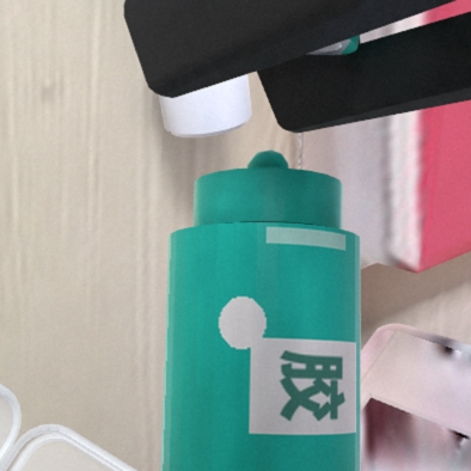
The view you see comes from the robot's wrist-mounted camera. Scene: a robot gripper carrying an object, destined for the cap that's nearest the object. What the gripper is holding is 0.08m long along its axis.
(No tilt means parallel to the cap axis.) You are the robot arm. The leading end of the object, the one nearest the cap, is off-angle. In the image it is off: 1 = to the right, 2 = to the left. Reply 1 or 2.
2
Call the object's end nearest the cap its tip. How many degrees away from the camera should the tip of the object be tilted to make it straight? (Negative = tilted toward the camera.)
-13°
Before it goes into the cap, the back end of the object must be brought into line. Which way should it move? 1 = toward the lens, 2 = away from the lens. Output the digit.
2
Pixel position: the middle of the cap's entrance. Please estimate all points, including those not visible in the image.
[263, 33]
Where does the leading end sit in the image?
[268, 150]
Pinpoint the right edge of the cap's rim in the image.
[341, 47]
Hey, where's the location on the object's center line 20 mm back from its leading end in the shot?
[266, 298]
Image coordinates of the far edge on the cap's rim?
[261, 46]
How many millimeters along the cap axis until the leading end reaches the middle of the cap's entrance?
15.2 mm
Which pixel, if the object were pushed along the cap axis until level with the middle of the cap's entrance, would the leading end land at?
[289, 37]
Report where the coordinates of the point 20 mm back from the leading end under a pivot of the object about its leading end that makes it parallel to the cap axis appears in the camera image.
[240, 295]
